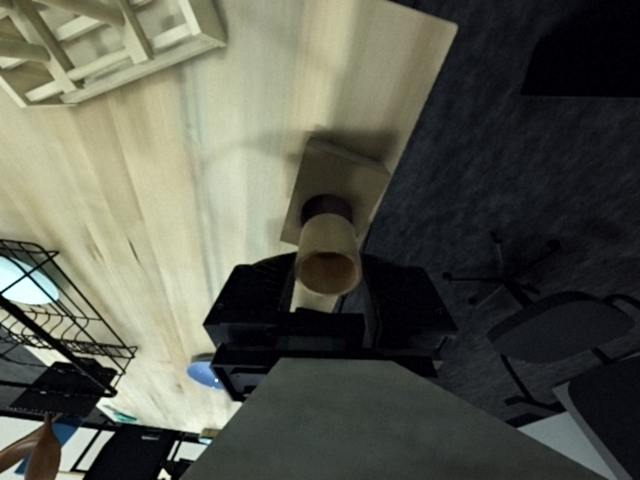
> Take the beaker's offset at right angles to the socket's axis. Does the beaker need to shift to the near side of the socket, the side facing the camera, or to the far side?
near
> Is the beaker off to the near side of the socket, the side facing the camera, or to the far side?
far
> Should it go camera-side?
Yes.
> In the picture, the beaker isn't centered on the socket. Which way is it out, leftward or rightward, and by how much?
Rightward, 3.3 mm
